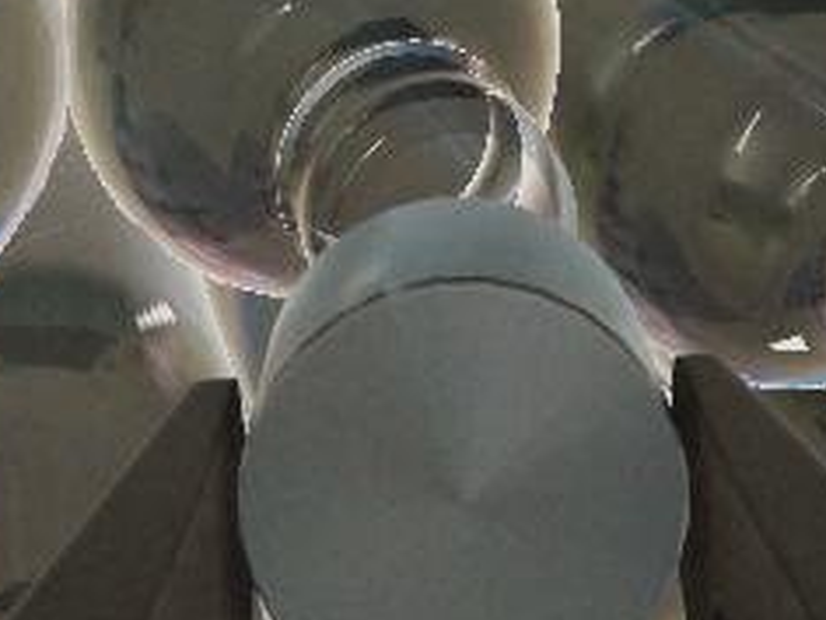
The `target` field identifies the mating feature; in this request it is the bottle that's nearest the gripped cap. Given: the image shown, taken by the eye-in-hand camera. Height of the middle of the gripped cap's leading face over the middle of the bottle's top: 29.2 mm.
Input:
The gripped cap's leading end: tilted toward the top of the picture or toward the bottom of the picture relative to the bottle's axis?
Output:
Down
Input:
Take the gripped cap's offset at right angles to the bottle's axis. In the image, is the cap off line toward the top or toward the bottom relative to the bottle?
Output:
Toward the top
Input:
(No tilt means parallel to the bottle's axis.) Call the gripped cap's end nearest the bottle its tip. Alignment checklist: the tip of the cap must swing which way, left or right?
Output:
left
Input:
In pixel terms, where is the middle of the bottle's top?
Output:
x=453, y=236
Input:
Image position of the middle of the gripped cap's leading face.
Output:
x=457, y=388
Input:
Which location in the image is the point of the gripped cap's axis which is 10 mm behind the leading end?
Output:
x=460, y=452
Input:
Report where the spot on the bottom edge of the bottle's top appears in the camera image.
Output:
x=453, y=362
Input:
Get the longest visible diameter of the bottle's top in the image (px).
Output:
271
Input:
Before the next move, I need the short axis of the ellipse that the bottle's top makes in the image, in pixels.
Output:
236
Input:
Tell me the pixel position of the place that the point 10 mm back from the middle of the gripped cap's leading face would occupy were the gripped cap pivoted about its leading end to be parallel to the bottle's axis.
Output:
x=503, y=466
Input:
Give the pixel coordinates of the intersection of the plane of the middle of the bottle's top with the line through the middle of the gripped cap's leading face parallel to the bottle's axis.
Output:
x=359, y=222
